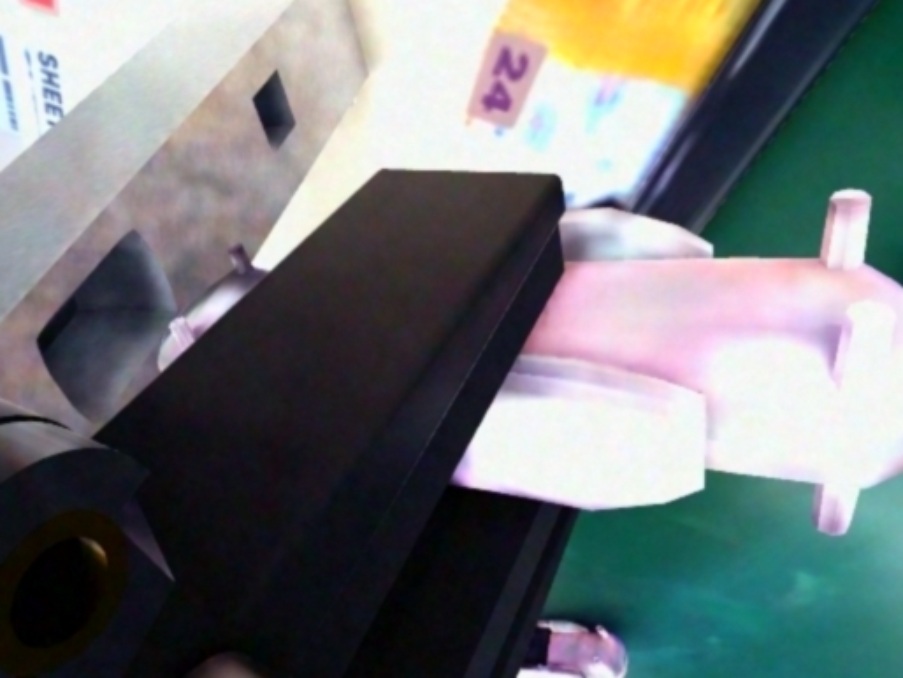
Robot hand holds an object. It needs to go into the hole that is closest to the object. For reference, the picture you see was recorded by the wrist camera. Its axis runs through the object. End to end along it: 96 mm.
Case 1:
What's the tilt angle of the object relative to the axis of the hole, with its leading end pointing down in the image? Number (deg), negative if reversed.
-1
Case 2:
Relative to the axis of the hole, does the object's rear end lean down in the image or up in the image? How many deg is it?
Down, 1°
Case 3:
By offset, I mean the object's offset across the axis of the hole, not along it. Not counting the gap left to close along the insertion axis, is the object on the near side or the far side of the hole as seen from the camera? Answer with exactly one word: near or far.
far
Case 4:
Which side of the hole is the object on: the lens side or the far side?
the far side
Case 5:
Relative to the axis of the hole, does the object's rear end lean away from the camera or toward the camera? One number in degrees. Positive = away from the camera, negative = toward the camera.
-2
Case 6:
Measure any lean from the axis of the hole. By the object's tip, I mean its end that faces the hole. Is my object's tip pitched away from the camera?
Yes.
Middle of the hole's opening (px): (115,323)
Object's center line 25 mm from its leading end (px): (309,335)
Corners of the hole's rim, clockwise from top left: (134,219), (182,306), (94,435), (27,345)
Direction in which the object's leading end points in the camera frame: [-0.86, -0.03, 0.52]
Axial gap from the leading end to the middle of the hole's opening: 12.9 mm
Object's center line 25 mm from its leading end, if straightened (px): (312,332)
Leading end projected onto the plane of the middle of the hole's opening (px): (121,326)
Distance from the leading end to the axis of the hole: 1.6 mm
